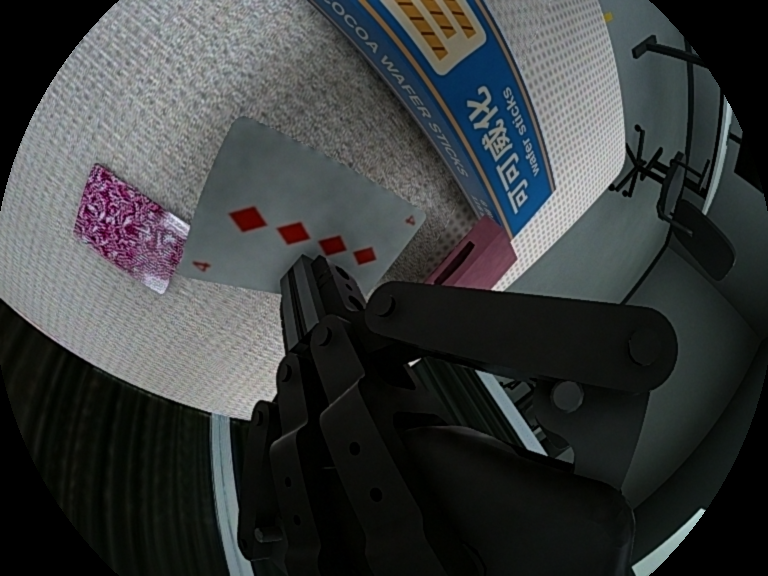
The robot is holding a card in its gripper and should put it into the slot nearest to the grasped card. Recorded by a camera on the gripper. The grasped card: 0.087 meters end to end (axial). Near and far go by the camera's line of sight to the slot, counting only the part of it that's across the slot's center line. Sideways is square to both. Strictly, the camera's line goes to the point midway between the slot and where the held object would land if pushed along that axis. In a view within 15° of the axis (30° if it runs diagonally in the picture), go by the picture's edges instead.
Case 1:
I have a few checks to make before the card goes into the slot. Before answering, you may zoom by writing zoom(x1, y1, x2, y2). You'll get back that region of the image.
zoom(120, 0, 570, 450)
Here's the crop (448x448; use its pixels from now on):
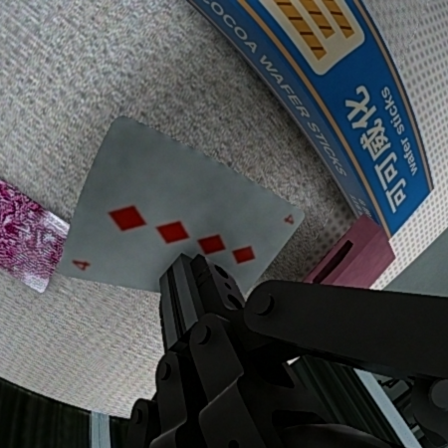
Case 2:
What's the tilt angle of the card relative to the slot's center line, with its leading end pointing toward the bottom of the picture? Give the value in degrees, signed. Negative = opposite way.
-4
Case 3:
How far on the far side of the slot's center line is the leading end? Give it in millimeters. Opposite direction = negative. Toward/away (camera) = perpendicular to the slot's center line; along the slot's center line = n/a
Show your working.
Leading end at (270, 262), slot at (316, 282)
Gap along the axis ≈ 37.5 mm
Pushed straight in, it lands at (305, 278)
Its miss has a component of 11.7 px to the far side
Scale that way ≈ 1.52 px/mm
Offset = 11.7 / 1.52 = 7.7 mm
Answer: +7.7
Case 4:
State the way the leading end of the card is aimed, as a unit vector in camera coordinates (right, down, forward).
[0.66, 0.15, 0.73]
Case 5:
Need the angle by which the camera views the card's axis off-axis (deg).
43 degrees
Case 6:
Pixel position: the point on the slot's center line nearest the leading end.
(283, 266)
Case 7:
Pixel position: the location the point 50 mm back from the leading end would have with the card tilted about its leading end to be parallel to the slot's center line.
(188, 225)
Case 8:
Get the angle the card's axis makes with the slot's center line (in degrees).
7 degrees
